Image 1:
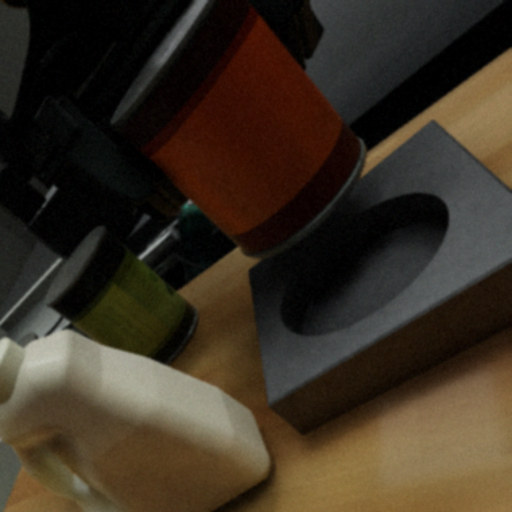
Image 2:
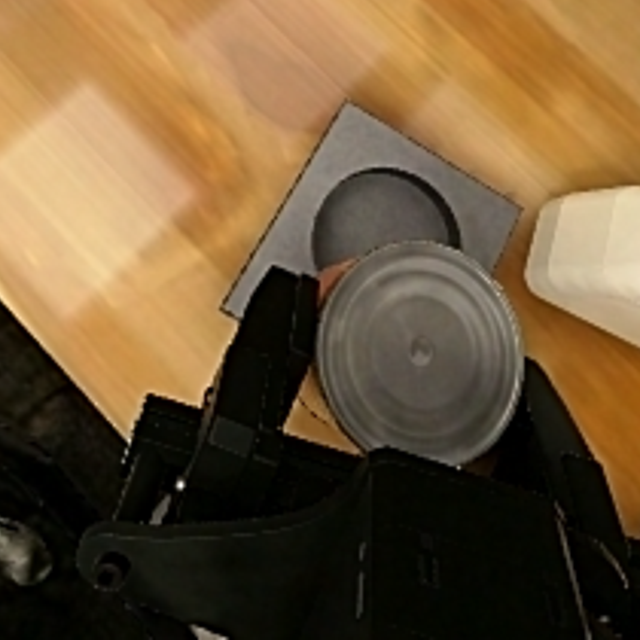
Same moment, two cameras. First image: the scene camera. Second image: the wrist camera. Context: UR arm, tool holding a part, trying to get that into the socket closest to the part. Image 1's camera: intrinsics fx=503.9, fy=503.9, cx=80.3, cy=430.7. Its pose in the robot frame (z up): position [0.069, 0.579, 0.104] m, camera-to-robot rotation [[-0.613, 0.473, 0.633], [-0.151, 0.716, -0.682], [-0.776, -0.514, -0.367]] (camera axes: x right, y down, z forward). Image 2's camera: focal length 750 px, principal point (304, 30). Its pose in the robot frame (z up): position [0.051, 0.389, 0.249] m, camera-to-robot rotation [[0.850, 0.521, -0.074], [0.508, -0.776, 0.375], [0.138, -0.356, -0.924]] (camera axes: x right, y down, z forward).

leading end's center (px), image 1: (299, 202)
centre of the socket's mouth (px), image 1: (353, 265)
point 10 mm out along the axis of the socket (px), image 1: (332, 242)
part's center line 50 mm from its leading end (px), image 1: (189, 82)
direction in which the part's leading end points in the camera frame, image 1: [0.78, 0.51, 0.37]
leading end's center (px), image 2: (358, 343)
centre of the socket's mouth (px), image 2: (387, 243)
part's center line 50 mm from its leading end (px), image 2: (408, 349)
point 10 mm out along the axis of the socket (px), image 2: (395, 240)
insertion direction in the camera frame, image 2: [-0.14, 0.36, 0.92]
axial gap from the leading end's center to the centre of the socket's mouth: 1.22 cm
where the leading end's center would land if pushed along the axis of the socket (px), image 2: (350, 342)
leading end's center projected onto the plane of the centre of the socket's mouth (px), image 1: (322, 228)

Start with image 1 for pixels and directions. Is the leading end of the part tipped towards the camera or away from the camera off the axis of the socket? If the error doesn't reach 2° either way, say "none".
none

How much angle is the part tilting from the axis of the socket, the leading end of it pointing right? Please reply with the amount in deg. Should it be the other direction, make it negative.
0

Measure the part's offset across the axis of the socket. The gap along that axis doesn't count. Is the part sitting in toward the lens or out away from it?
out
